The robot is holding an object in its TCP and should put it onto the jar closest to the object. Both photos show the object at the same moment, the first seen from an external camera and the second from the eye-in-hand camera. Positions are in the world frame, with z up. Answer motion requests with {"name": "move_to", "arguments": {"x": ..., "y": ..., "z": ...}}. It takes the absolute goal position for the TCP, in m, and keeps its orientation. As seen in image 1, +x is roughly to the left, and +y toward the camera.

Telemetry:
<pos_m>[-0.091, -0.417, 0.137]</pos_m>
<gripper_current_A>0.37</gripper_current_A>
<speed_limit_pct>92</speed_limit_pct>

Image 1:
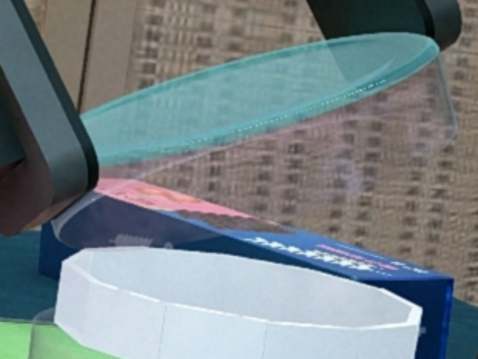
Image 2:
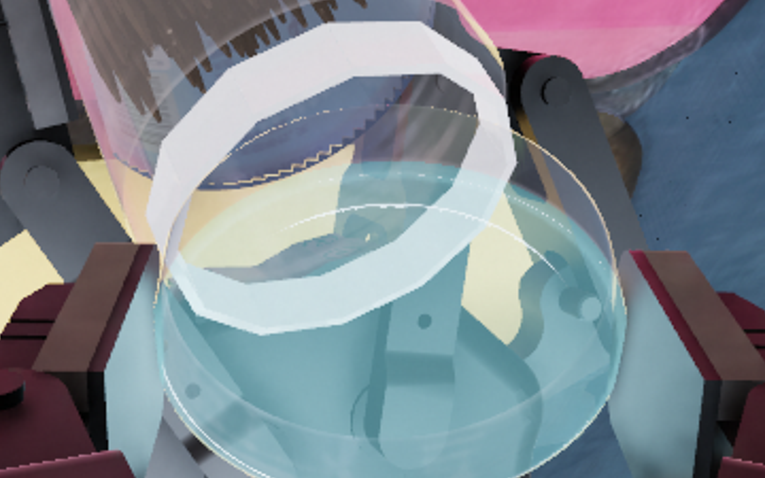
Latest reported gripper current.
0.37 A
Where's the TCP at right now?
[-0.091, -0.417, 0.137]
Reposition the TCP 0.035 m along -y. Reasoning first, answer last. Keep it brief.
Now at [-0.091, -0.417, 0.137]
Move by [0.000, -0.035, 0.000]
x: -0.091 + 0.000 = -0.091
y: -0.417 - 0.035 = -0.452
z: 0.137 + 0.000 = 0.137
=> {"name": "move_to", "arguments": {"x": -0.091, "y": -0.452, "z": 0.137}}
